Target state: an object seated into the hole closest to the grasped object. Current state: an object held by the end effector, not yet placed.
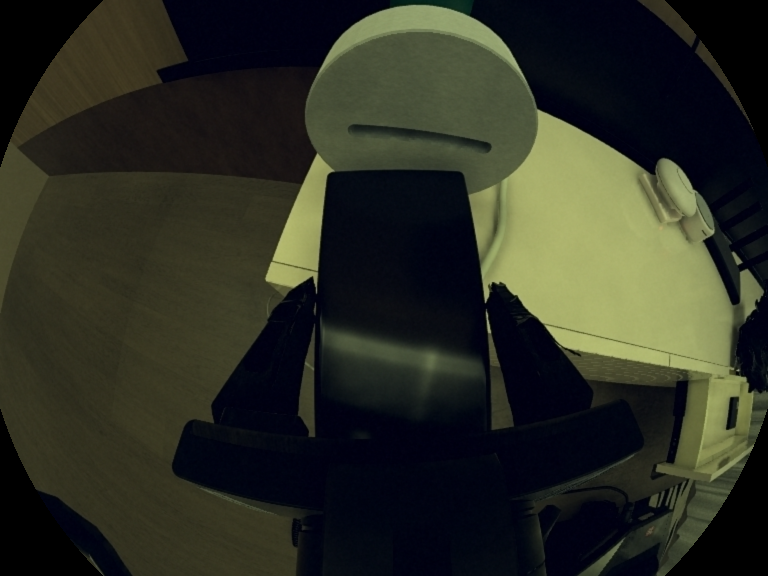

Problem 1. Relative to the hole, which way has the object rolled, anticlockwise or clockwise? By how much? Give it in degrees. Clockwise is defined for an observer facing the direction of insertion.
3° anticlockwise

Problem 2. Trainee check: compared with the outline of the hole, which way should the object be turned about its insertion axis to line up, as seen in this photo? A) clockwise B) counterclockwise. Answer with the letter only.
A

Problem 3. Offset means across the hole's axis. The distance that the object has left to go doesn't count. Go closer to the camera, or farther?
Closer.

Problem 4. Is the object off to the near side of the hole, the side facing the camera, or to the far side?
far

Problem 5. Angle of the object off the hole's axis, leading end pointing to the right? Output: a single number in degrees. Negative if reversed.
-6

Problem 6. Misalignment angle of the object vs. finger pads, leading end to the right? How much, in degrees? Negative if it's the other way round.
0

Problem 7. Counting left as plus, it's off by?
12.6 mm

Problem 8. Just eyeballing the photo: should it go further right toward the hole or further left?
It should go further right.

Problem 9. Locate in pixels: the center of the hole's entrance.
[421, 136]

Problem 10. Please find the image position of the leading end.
[396, 171]

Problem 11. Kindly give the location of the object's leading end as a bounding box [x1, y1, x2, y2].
[328, 169, 462, 177]

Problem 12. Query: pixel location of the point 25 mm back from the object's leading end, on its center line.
[398, 208]

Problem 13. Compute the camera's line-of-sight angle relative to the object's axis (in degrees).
49

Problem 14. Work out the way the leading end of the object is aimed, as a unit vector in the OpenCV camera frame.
[-0.02, -0.96, 0.29]

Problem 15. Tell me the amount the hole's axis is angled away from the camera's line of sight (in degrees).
43

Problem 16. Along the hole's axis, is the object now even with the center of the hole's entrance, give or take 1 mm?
no

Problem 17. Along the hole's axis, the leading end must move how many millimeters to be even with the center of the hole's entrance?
11.6 mm

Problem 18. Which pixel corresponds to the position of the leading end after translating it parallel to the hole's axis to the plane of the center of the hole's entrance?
[397, 156]
